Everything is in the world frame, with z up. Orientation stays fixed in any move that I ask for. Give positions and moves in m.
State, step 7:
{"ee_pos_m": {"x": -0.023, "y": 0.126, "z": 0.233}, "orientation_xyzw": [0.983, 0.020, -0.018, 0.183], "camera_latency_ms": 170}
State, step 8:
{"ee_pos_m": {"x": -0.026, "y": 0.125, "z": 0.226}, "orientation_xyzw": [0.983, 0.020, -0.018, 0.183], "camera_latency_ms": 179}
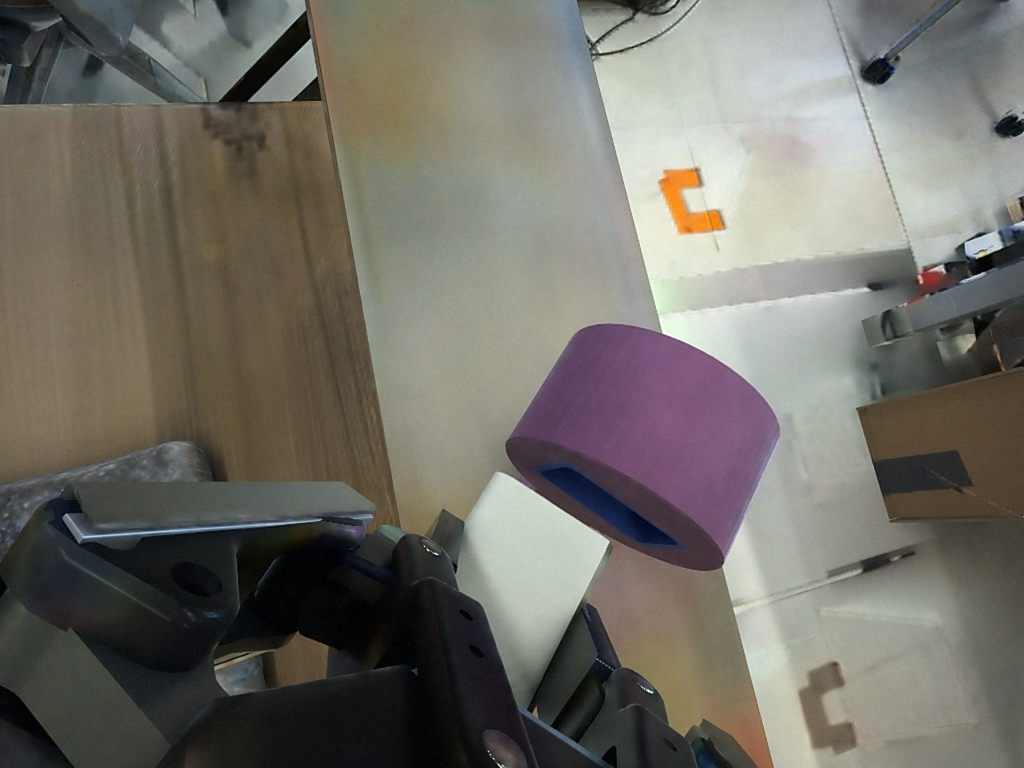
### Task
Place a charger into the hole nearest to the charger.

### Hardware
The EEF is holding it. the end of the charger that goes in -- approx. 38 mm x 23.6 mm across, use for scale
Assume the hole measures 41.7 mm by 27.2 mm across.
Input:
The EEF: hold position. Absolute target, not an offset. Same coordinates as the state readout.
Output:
{"x": -0.026, "y": 0.125, "z": 0.226}
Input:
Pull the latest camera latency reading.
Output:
179 ms
